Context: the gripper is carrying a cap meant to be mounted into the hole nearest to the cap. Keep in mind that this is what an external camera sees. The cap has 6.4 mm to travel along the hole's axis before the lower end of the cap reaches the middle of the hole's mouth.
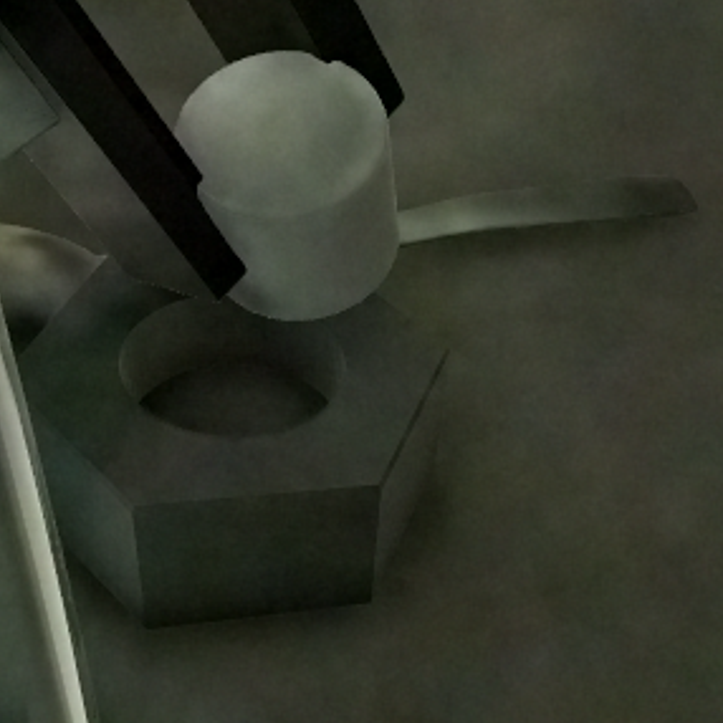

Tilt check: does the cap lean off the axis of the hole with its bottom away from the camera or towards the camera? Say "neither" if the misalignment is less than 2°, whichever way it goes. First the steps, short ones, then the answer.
If it were straight, the cap would be seen about 57° from end-on
It's seen about 39° from end-on
Its tail end leans 57 - 39 = 18° towards the camera, so its bottom points away from the camera
So: Away
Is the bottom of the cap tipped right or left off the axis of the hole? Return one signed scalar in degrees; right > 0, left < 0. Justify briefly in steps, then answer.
Bottom at [302, 239]
10 mm back along its center line: [290, 181]
If it were straight, that would be at [304, 162]
The difference has a component of 13.9 px left
At about 8.89 px/mm, that's 13.9 / 8.89 = 1.6 mm
Its tail end leans asin(1.6 / 10) = 9° that way, so its bottom points right
So: 9
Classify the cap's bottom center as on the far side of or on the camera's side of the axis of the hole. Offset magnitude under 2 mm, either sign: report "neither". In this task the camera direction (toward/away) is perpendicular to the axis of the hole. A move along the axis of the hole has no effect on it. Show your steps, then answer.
Bottom at [302, 239], hole at [233, 360]
Gap along the axis ≈ 6.4 mm
Pushed straight in, it lands at [301, 284]
Its miss has a component of 77.7 px away from the camera
Scale that way ≈ 5.15 px/mm
Offset = 77.7 / 5.15 = 15.1 mm
So: Far side
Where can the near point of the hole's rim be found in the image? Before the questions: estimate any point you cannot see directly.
[231, 436]
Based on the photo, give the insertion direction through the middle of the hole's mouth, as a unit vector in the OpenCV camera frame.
[-0.10, 0.64, 0.76]
